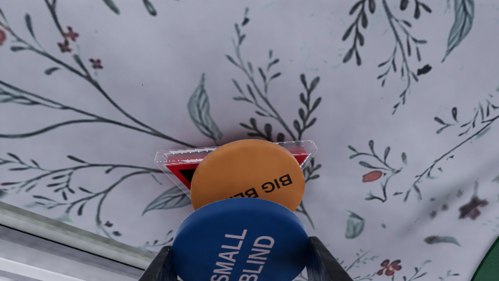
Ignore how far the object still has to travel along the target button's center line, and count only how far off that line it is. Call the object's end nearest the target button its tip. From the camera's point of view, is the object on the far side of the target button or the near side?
The far side
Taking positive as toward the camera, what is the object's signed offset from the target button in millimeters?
-4.1 mm
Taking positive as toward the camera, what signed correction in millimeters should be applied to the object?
+4.1 mm
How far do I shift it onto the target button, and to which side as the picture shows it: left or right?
6.1 mm to the right
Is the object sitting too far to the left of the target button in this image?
Yes
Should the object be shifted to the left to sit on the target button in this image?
No
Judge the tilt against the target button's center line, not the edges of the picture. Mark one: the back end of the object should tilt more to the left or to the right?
right
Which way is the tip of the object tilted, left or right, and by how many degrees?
Right, 4 degrees
